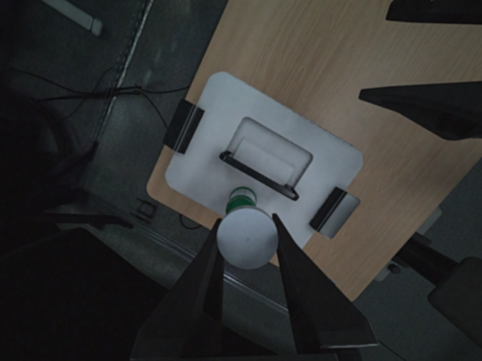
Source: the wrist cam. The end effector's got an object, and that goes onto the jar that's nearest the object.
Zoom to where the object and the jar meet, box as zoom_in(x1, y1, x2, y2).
zoom_in(180, 160, 310, 290)
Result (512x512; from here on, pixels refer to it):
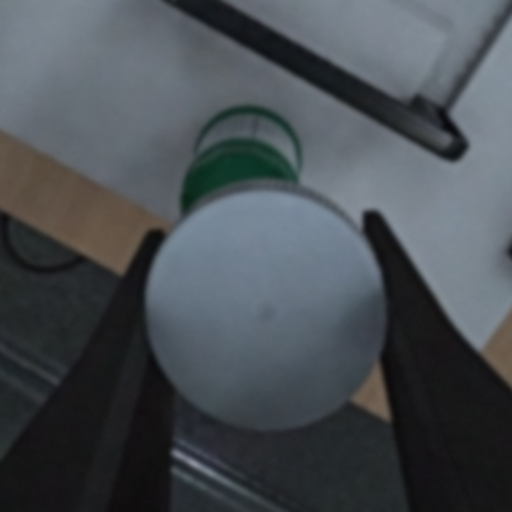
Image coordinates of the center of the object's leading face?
[266, 292]
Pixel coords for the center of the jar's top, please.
[239, 209]
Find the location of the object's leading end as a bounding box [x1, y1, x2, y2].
[154, 179, 380, 404]
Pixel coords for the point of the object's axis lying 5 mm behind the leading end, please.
[265, 302]
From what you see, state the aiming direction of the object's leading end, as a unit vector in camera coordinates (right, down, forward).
[0.08, -0.01, 1.00]
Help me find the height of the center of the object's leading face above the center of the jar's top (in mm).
67 mm
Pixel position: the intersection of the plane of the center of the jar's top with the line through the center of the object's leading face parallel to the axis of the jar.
[271, 171]
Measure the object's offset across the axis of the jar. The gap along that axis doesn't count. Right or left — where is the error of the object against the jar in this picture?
Right
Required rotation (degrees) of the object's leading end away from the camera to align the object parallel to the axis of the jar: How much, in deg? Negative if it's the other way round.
-10
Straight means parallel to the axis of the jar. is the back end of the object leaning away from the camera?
no
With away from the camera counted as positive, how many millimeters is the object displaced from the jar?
-13 mm
